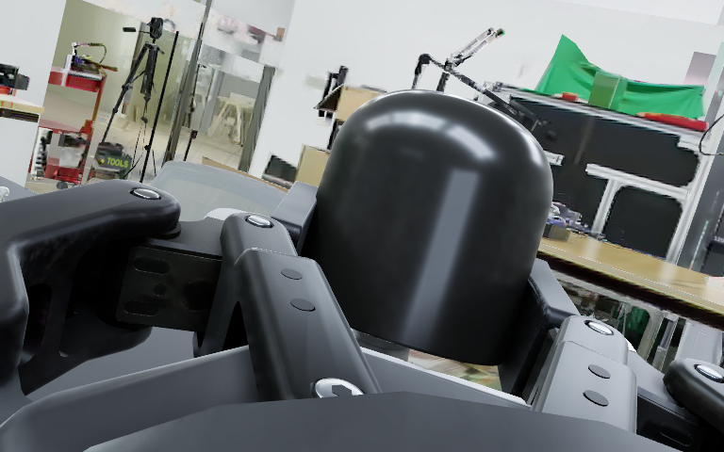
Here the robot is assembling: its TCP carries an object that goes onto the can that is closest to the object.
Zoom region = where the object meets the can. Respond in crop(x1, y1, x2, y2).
crop(180, 90, 540, 450)
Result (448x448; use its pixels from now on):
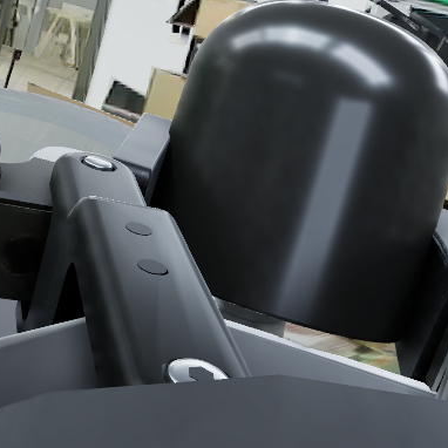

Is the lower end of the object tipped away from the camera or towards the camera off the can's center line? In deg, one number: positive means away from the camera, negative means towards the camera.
-8

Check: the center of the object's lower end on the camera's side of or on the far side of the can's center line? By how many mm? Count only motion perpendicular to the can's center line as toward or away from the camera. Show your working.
Lower end at (264, 290), can at (244, 307)
Gap along the axis ≈ 5.0 mm
Pushed straight on, it lands at (256, 315)
Its miss has a component of 4.4 px towards the camera
Scale that way ≈ 1.58 px/mm
Offset = 4.4 / 1.58 = 2.8 mm
Answer: 2.8 mm to the camera's side

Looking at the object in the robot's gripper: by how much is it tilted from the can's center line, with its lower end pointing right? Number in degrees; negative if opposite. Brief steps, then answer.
Lower end at (264, 290)
50 mm back along its center line: (346, 35)
If it were straight, that would be at (343, 30)
The difference has a component of 4.6 px right
At about 5.5 px/mm, that's 4.6 / 5.5 = 0.8 mm
Its upper end leans asin(0.8 / 50) = 1° that way, so its lower end points left
Answer: -1

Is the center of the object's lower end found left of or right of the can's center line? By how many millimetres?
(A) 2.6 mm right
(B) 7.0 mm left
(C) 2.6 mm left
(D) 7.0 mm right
A

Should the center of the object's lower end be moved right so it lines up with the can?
No

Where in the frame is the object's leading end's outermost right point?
(400, 335)

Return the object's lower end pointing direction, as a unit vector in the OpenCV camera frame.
[-0.30, 0.95, 0.01]

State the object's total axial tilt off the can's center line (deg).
8
